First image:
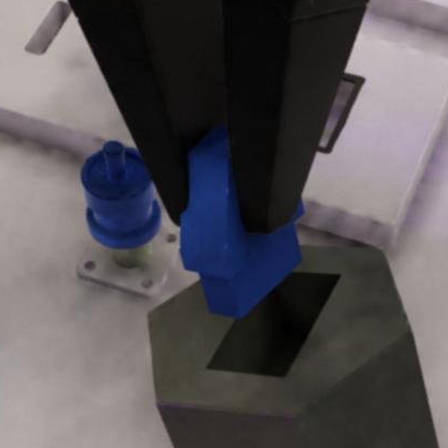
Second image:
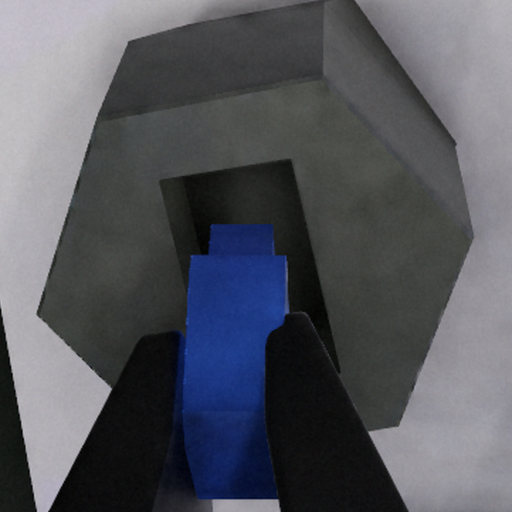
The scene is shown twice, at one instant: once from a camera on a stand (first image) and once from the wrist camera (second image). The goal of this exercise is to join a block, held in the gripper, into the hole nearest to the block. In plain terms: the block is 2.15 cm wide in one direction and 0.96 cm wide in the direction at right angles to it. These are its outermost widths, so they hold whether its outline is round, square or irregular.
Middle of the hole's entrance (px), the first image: x=274, y=320
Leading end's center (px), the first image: x=256, y=286
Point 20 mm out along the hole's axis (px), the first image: x=244, y=225
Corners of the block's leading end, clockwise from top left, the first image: x=208, y=313, x=271, y=254, x=303, y=260, x=241, y=319
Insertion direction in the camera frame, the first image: [0.18, 0.74, 0.65]
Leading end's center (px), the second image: x=246, y=300
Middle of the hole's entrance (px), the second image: x=251, y=278
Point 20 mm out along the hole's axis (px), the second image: x=241, y=365
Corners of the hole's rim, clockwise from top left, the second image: x=157, y=180, x=292, y=155, x=341, y=373, x=211, y=395
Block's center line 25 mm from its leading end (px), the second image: x=236, y=446
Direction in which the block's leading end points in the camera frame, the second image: [0.04, -0.40, 0.92]
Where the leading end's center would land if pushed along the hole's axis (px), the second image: x=250, y=265
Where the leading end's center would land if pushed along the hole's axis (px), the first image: x=269, y=326
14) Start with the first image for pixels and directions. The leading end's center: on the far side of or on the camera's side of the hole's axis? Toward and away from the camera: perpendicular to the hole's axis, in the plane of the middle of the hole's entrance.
Camera's side
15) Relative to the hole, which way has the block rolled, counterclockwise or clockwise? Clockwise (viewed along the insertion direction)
Clockwise
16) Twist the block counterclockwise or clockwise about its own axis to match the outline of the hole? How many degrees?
Counterclockwise, 10 degrees
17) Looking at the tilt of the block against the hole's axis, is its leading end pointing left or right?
Left
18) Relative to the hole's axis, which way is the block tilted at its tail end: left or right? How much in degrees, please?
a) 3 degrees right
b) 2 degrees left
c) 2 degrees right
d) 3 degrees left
a
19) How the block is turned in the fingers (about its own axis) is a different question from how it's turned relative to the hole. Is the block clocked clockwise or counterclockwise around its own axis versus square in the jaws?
Clockwise
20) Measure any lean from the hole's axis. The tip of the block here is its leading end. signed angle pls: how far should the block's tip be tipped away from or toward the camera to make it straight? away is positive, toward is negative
+5°
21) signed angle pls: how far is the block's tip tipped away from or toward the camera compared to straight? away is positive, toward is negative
-5°
